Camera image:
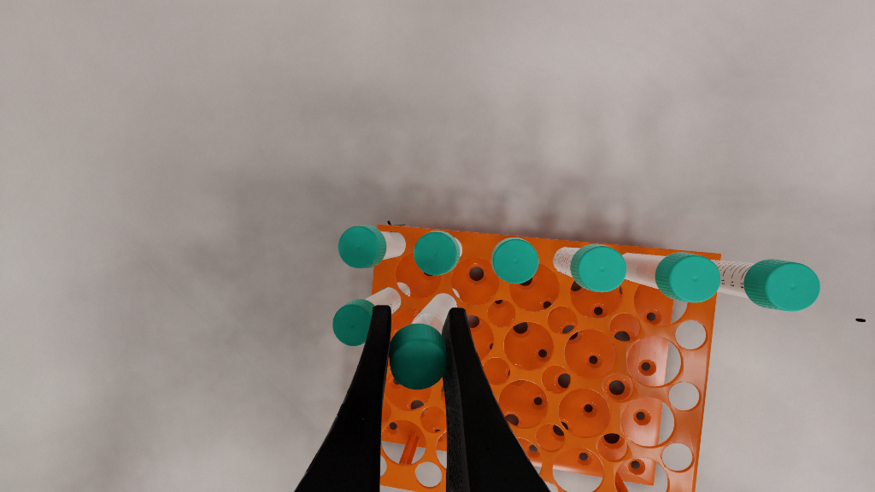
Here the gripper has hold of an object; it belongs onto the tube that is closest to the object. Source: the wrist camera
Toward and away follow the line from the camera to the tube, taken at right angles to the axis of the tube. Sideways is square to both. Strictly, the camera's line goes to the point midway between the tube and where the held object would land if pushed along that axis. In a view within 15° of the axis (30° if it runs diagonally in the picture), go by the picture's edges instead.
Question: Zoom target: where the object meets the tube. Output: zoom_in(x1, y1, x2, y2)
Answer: zoom_in(370, 290, 480, 400)
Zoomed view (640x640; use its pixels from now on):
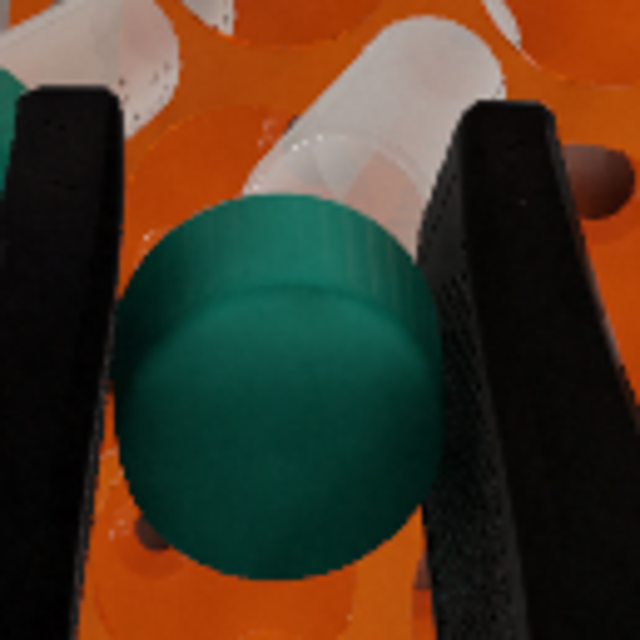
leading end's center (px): (275, 345)
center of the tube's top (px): (338, 231)
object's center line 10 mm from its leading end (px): (282, 425)
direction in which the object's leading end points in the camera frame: [-0.10, -0.19, 0.98]
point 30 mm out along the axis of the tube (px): (266, 350)
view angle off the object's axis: 28 deg
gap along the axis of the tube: 2.84 cm
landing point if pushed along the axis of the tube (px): (342, 233)

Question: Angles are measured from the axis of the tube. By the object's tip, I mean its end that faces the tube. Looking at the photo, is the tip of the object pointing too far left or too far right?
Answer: It's pointing too far left.
